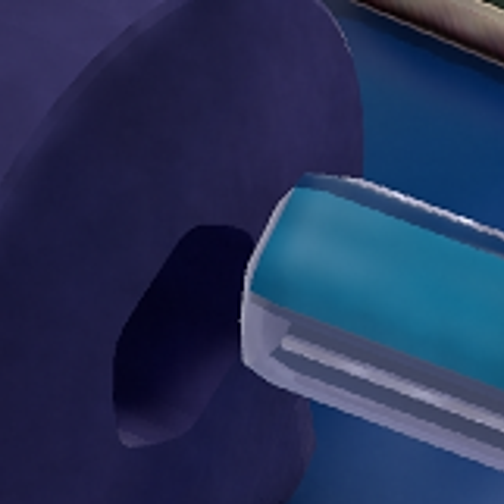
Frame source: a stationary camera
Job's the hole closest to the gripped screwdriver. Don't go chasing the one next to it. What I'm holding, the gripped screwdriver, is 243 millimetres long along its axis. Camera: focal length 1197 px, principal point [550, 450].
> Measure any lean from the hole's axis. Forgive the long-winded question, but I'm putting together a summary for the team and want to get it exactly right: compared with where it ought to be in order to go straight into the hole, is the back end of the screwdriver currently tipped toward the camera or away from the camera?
Away

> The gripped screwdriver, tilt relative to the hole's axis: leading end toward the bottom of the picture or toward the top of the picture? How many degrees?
Down, 3.4 degrees

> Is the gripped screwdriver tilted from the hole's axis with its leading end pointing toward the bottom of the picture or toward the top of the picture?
Down

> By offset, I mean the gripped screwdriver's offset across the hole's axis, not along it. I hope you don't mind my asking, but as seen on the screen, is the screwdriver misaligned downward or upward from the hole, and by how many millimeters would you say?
Upward, 10.0 mm

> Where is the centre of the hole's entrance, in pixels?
[189, 336]

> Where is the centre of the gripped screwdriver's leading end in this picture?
[269, 263]

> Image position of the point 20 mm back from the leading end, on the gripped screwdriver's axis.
[455, 333]

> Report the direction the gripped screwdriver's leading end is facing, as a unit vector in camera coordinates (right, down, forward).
[-0.94, -0.35, 0.01]

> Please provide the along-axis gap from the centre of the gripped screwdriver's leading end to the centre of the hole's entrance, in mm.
3.7 mm

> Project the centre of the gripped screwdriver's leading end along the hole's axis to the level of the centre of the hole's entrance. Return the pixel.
[237, 249]

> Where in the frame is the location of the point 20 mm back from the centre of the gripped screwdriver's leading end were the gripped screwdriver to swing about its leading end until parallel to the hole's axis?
[446, 340]
